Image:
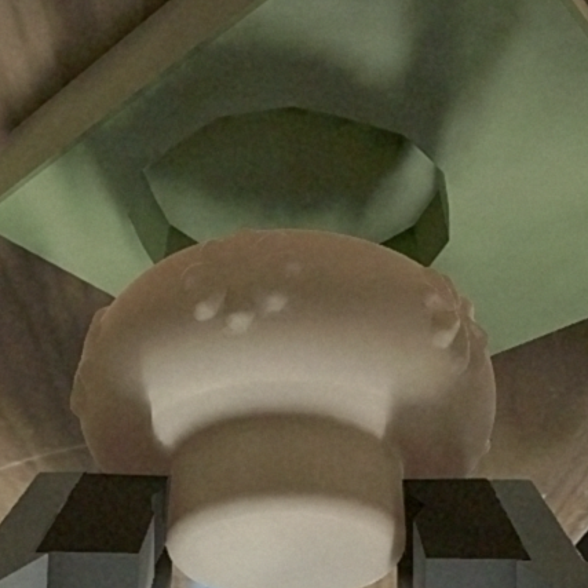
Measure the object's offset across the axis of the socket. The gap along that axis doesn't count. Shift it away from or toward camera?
Away

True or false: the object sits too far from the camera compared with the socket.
False

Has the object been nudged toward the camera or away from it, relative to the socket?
Toward it

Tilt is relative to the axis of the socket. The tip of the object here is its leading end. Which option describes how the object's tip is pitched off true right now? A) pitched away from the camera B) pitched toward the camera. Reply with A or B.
A

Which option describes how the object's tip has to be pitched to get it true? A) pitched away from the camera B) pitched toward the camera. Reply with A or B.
B

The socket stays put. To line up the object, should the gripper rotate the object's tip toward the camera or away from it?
Rotate the tip 4° toward the camera.
